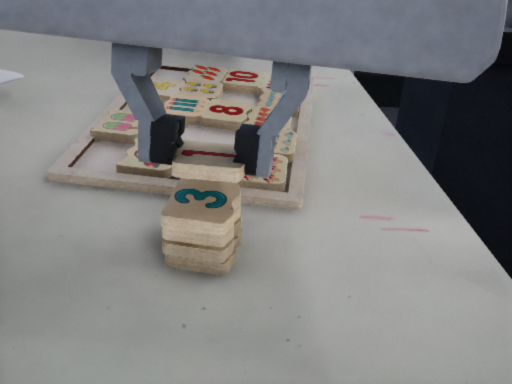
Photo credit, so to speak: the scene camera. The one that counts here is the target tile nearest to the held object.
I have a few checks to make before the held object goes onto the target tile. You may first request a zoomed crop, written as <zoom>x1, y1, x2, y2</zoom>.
<zoom>130, 80, 310, 260</zoom>
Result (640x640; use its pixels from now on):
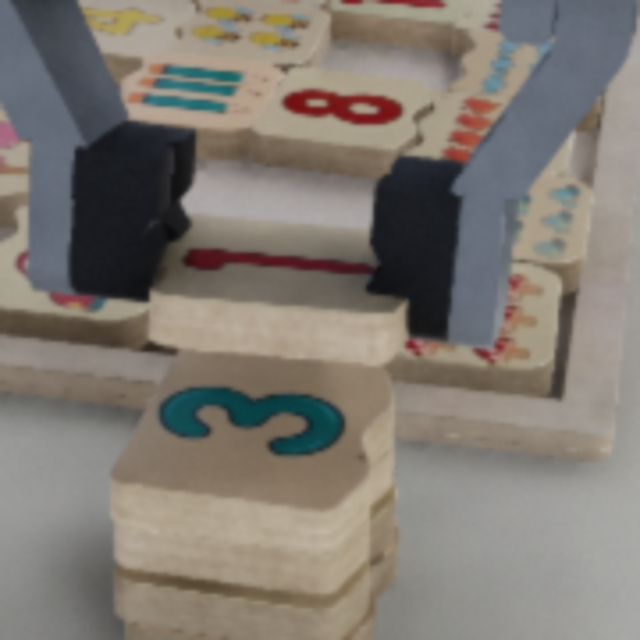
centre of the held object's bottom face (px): [283, 309]
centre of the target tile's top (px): [263, 421]
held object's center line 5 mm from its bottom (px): [287, 268]
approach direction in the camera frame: [-0.07, 0.88, 0.48]
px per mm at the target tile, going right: 8.6
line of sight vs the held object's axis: 73 deg
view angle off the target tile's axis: 61 deg
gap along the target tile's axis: 0.0139 m
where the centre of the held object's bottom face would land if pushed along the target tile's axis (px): [279, 415]
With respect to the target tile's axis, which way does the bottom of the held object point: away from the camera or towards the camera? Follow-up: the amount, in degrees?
10 deg towards
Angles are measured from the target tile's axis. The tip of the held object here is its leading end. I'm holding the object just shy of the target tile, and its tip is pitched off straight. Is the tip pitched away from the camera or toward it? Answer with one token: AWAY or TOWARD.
TOWARD
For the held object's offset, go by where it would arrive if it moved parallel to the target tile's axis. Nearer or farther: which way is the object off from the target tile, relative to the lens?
Farther
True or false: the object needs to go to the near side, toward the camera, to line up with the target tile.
True
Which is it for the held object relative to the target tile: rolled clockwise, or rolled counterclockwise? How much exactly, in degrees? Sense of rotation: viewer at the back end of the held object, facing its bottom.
9 deg counterclockwise
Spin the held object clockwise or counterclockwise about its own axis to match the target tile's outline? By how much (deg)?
9 deg clockwise
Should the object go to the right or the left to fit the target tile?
It should go to the left.
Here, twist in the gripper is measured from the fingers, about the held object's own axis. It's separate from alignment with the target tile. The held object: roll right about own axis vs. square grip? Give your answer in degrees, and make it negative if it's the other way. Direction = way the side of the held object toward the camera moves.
9
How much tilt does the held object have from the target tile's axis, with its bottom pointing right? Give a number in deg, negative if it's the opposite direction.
-2
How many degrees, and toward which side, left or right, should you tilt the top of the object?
2 degrees, left
